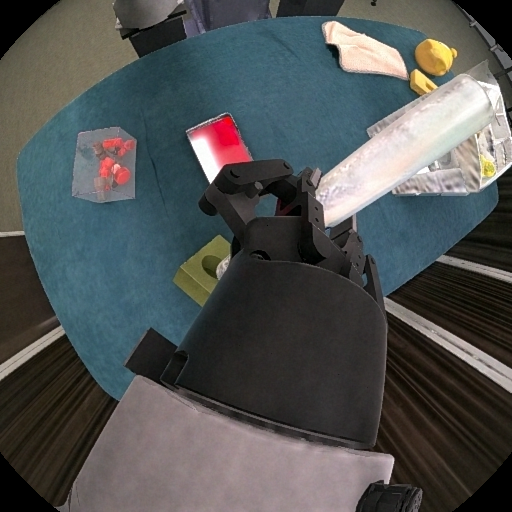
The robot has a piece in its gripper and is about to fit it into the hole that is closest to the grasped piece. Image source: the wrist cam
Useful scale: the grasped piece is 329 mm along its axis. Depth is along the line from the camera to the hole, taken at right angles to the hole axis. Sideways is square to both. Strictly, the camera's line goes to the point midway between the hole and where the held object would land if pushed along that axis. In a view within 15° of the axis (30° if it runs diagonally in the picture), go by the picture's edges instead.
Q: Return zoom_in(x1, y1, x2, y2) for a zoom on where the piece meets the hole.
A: zoom_in(180, 220, 280, 320)
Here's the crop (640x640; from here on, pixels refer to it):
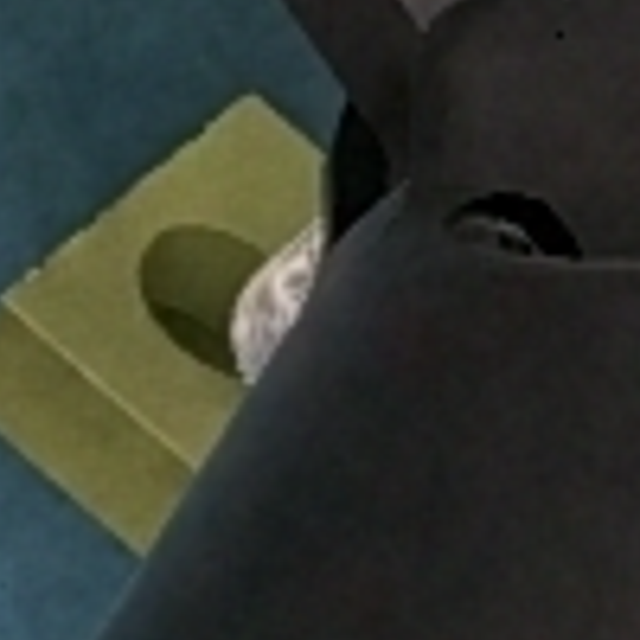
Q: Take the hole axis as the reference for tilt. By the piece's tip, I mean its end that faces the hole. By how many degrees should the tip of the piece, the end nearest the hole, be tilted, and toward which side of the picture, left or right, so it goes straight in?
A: 8° to the right
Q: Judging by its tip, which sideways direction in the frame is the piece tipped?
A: Left
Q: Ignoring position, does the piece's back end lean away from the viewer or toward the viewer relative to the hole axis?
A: Toward
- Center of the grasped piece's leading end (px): (309, 349)
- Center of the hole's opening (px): (224, 299)
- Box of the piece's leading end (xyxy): [230, 268, 384, 433]
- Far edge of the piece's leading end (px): (353, 295)
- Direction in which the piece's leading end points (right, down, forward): [-0.58, 0.41, 0.71]
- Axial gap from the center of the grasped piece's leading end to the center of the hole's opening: 6.4 mm
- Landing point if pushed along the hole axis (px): (294, 367)
